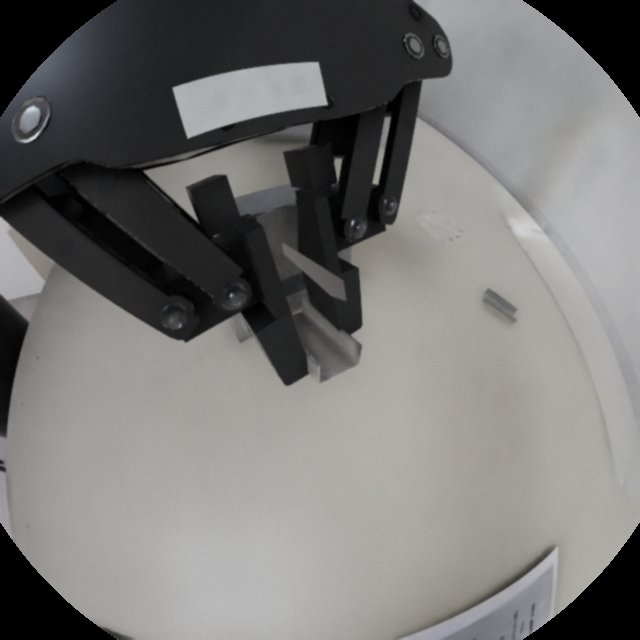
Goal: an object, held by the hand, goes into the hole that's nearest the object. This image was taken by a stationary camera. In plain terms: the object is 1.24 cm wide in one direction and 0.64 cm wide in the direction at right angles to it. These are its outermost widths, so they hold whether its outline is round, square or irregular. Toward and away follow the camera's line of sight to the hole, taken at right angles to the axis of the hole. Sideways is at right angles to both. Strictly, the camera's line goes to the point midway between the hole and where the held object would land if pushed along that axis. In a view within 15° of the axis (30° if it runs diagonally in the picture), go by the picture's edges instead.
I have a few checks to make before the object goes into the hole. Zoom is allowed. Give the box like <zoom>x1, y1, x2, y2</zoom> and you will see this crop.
<zoom>200, 240, 370, 410</zoom>
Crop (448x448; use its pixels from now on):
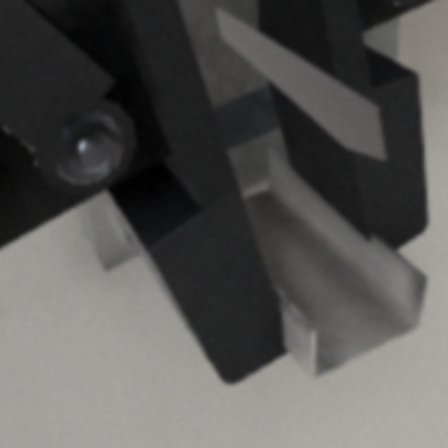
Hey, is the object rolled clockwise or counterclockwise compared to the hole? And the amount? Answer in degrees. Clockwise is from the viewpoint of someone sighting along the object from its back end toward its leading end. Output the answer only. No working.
7° clockwise
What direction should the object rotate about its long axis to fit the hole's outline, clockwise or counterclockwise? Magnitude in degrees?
7° counterclockwise
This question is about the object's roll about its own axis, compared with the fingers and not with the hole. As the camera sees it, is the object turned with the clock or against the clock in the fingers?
with
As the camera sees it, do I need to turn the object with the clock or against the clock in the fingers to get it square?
against
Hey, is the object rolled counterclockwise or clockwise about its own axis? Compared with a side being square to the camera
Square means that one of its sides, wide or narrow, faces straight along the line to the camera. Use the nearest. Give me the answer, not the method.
clockwise
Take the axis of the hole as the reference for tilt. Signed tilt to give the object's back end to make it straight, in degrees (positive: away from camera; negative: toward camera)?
+6°
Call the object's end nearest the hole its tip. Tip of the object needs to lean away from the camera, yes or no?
No
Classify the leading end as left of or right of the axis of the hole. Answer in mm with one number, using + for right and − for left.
-6.3
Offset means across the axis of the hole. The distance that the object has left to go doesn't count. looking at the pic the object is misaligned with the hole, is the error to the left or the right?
to the left
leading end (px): [225, 183]
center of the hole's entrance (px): [239, 121]
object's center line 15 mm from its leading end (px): [294, 253]
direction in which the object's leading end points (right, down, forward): [-0.55, -0.49, 0.68]
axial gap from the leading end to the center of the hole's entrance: 8.1 mm
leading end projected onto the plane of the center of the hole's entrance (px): [194, 147]
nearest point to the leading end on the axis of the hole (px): [273, 155]
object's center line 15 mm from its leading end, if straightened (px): [298, 264]
